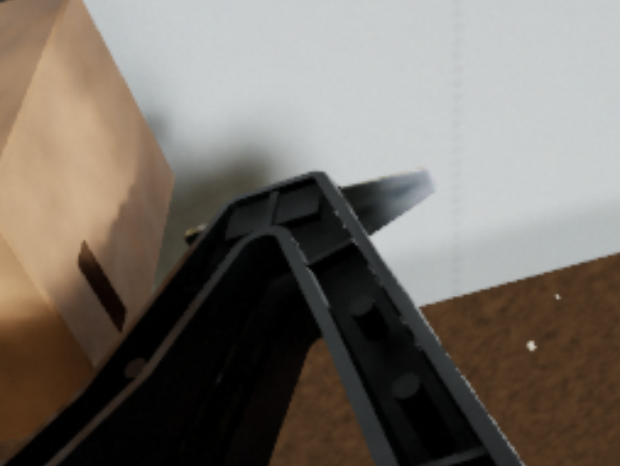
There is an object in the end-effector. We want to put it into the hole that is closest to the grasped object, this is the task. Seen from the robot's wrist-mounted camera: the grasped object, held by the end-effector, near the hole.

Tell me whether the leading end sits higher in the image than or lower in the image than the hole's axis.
Higher
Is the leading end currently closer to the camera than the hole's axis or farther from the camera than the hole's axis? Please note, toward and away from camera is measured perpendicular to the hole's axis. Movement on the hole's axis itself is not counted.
Farther
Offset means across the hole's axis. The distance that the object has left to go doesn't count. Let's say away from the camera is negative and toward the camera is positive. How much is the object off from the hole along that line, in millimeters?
-1.5 mm
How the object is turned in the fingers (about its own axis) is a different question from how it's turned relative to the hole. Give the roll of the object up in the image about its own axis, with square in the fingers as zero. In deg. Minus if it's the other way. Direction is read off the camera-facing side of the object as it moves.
-1
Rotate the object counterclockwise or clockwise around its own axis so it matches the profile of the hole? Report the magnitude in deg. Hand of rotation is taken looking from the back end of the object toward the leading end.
2° clockwise
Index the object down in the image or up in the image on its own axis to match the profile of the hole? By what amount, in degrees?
2° up
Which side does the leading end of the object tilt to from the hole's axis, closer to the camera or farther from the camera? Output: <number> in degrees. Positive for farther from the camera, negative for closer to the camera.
0
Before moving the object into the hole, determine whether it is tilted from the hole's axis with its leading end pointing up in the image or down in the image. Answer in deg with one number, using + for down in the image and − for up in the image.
5
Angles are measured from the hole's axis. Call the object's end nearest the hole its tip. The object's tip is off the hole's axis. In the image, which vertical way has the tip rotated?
Down
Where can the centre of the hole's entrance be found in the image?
(102,287)
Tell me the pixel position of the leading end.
(200,260)
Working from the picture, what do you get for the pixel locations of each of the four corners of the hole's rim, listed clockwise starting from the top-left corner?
(83,238), (127,310), (121,336), (76,263)
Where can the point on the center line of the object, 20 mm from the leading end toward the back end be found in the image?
(344,212)
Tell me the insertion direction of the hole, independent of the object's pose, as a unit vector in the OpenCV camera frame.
[-0.93, 0.23, 0.27]
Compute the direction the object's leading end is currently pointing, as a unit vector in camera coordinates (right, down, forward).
[-0.91, 0.32, 0.27]
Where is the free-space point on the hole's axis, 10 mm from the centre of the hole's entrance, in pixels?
(173,271)
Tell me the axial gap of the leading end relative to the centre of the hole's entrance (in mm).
13.4
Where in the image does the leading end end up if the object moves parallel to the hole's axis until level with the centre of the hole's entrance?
(106,281)
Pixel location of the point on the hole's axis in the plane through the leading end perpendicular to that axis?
(197,266)
